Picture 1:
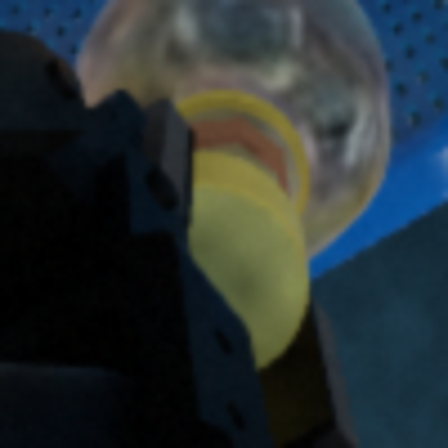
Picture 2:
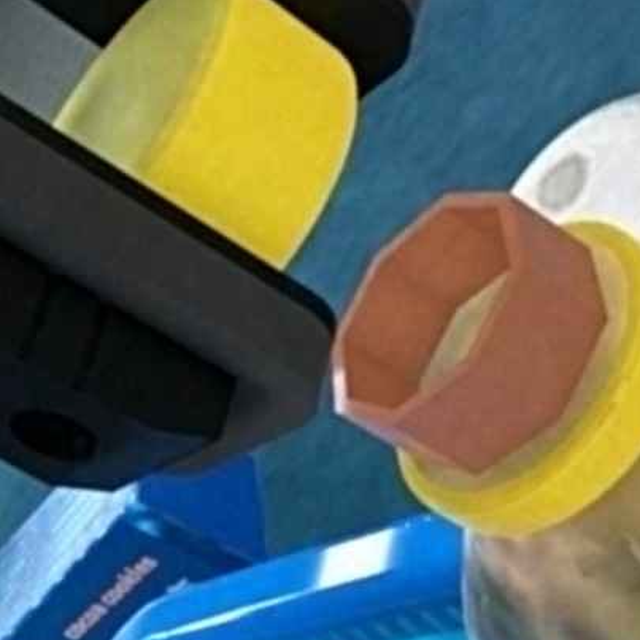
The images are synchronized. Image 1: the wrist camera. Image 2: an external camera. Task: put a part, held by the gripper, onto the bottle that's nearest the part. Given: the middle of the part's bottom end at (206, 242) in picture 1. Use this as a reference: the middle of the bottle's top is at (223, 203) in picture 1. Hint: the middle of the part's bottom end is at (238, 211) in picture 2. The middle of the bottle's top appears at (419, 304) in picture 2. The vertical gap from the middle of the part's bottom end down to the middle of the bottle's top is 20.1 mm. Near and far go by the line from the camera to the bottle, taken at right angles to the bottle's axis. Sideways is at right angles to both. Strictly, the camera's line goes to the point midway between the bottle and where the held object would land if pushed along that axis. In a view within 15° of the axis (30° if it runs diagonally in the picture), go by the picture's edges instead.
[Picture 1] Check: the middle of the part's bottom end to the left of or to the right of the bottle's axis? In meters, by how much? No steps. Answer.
left, 0.0022 m

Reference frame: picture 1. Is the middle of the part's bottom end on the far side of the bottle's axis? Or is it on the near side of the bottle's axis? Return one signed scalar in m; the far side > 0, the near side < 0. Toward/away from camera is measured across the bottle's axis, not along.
-0.0016

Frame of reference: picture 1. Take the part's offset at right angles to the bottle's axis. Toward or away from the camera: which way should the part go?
Away from the camera

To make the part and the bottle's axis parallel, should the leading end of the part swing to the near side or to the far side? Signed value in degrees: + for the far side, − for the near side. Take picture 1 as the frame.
+2

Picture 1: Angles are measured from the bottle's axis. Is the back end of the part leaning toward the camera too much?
No
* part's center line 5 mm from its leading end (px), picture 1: (204, 257)
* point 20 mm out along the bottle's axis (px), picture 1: (219, 254)
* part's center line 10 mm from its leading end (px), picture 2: (141, 145)
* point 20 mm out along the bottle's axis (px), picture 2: (240, 190)
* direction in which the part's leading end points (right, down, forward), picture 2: [0.81, 0.48, 0.34]
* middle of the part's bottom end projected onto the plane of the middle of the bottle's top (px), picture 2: (420, 326)
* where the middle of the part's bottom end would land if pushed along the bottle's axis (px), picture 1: (211, 192)

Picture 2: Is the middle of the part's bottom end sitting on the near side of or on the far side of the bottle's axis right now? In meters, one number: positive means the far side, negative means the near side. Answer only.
-0.0022

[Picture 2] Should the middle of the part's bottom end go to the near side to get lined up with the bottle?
no
